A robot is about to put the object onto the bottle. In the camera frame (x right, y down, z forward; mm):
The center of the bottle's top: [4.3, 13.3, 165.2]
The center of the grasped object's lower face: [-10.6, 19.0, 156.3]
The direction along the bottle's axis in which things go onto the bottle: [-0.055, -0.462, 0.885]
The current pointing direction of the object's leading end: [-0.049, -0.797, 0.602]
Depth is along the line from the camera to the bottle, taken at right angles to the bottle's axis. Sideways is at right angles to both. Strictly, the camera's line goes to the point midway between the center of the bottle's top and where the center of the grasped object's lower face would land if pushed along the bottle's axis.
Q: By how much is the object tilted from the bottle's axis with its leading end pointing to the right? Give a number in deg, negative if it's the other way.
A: +1

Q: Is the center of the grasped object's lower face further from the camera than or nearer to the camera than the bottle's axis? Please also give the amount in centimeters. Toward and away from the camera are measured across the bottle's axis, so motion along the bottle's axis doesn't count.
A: Further, 0.02 cm

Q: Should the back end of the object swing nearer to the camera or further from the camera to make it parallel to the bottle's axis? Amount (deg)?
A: Nearer, 25 degrees

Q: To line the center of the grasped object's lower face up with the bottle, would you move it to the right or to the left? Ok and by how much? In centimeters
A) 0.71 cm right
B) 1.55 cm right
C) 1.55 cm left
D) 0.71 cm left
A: B
